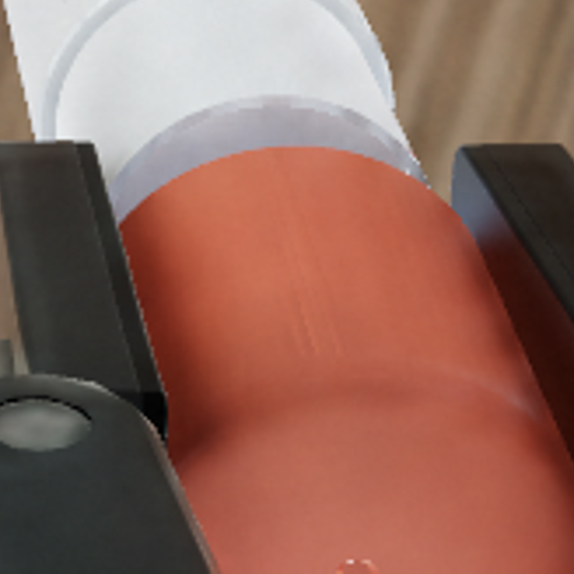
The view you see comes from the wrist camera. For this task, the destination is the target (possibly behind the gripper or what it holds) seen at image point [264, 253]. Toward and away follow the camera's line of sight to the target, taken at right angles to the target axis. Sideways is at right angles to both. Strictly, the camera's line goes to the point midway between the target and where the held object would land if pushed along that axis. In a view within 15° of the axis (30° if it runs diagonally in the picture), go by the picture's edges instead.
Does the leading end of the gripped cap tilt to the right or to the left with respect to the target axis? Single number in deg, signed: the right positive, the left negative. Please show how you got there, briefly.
Leading end at (283, 328)
20 mm back along its center line: (338, 514)
If it were straight, that would be at (353, 512)
The difference has a component of 14.6 px to the left
At about 17.7 px/mm, that's 14.6 / 17.7 = 0.8 mm
Its back end leans asin(0.8 / 20) = 2° that way, so its leading end points to the right
So: +2
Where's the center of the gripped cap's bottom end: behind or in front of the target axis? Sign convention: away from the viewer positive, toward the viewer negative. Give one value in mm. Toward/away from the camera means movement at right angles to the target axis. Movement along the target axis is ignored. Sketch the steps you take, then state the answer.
Leading end at (283, 328), target at (264, 253)
Gap along the axis ≈ 4.7 mm
Pushed straight on, it lands at (269, 291)
Its miss has a component of 37.6 px away from the viewer
Scale that way ≈ 13.19 px/mm
Offset = 37.6 / 13.19 = 2.9 mm
So: +2.9
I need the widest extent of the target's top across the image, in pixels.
352
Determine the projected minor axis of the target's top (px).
302
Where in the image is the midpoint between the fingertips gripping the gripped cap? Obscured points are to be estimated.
(267, 282)
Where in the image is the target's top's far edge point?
(317, 393)
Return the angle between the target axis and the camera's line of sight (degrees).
31
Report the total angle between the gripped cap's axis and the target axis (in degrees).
2
